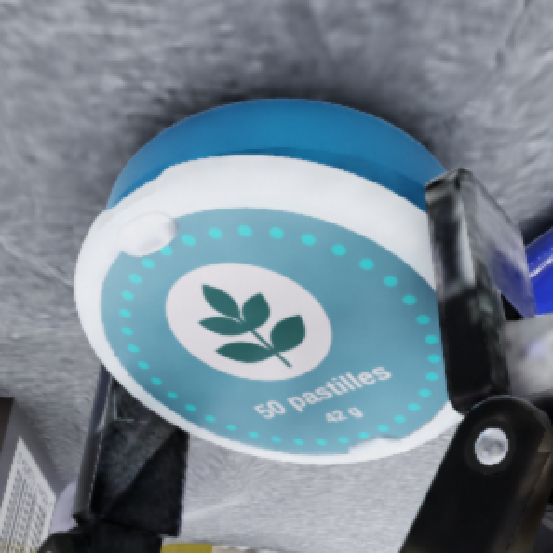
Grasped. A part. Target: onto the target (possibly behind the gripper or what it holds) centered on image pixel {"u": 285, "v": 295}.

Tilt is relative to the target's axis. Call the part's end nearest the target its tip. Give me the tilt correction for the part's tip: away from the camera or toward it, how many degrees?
Toward the camera, 7°
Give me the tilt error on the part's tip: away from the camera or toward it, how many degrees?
Away from the camera, 7°
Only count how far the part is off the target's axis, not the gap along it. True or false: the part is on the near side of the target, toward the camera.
True
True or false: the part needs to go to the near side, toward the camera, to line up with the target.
False
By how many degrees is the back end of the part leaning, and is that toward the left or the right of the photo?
10°, toward the left.
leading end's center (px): x=281, y=332
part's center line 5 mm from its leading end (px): x=276, y=352
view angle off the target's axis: 52°
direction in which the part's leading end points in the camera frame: [0.17, -0.72, 0.67]
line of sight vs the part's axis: 49°
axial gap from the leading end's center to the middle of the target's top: 13.6 mm
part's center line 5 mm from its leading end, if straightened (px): x=281, y=355
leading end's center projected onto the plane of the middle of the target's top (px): x=282, y=276
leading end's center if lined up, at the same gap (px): x=284, y=350
